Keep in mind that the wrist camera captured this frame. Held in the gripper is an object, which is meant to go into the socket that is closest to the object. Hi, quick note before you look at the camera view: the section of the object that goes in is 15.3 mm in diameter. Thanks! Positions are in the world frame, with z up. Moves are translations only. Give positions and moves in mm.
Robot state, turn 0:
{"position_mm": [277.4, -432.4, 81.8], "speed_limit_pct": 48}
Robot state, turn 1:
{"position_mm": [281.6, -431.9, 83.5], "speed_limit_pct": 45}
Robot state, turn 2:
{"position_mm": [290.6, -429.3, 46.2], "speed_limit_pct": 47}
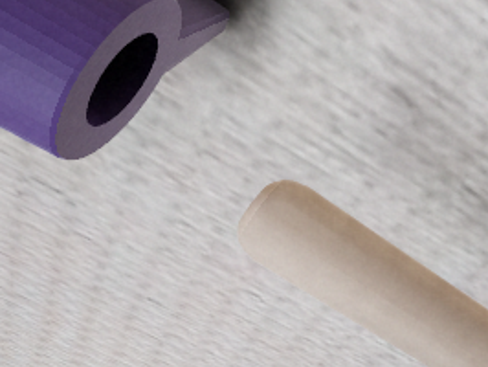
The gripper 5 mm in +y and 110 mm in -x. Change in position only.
[-110.0, 5.0, 0.0]
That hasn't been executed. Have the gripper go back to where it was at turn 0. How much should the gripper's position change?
[-13.2, -3.1, 35.6]
